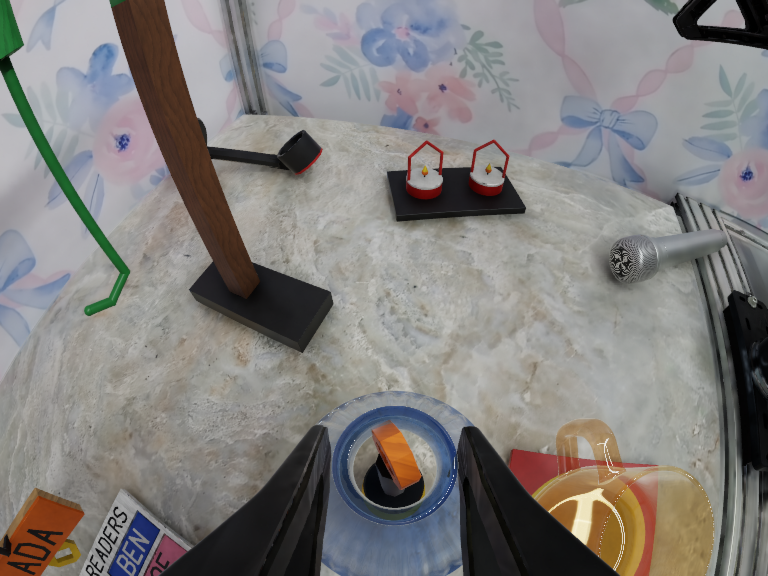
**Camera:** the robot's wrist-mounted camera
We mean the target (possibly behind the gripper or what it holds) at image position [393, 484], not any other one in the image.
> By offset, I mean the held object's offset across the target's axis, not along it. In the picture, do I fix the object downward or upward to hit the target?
Fix it upward in the picture.
